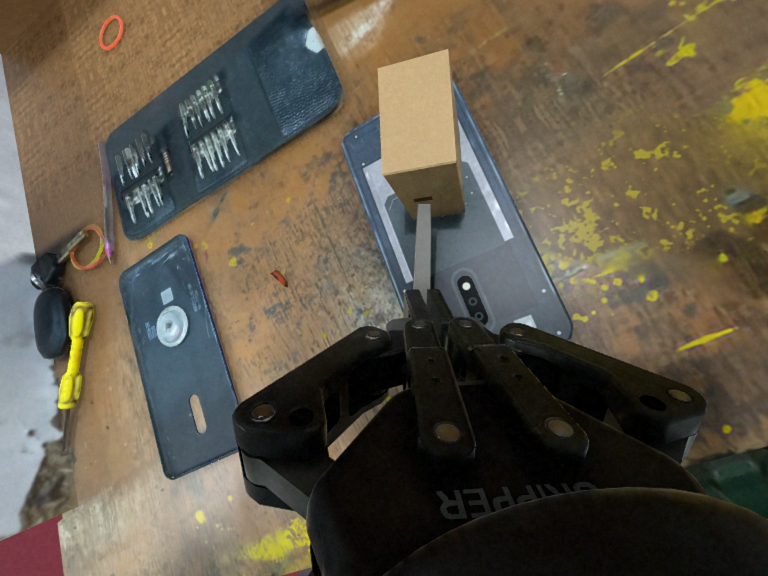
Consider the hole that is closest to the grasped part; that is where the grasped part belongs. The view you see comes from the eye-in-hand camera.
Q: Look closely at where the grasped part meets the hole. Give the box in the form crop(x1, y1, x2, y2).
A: crop(380, 170, 480, 270)
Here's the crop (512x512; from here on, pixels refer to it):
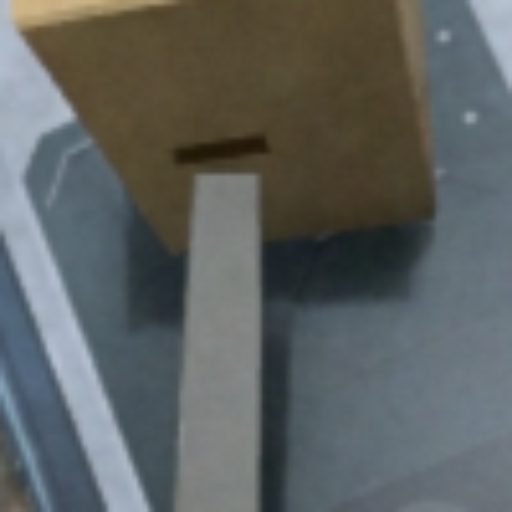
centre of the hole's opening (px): x=218, y=150
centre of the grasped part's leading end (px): x=226, y=174
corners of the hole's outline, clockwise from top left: x=165, y=149, x=263, y=134, x=271, y=152, x=176, y=166
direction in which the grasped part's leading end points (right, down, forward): [0.00, -0.97, -0.23]
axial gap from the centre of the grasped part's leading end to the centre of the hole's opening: 0.0049 m
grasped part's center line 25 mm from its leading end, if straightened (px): x=241, y=437
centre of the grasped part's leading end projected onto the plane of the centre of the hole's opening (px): x=223, y=124

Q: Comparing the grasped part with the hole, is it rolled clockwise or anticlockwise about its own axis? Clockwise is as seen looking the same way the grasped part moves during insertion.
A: clockwise

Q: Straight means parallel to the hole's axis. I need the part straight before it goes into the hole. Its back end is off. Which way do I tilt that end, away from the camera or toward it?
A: Toward the camera.

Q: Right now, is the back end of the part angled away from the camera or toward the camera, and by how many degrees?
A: Away from the camera, 20.0 degrees

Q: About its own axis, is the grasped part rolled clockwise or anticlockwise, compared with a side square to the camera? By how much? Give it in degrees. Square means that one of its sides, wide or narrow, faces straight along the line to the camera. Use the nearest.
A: Unclear from this view: somewhere between 31.0° clockwise and 1.0° clockwise. I'd look again from closer, or from another side.

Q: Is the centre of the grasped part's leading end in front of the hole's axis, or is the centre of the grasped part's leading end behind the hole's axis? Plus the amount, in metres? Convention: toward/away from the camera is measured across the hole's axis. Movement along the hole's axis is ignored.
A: in front, 0.0063 m

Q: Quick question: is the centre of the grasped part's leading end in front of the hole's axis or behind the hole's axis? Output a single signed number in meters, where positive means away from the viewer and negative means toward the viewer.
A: -0.0063

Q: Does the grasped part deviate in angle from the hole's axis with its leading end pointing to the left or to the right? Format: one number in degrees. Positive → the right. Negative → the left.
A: 5.0
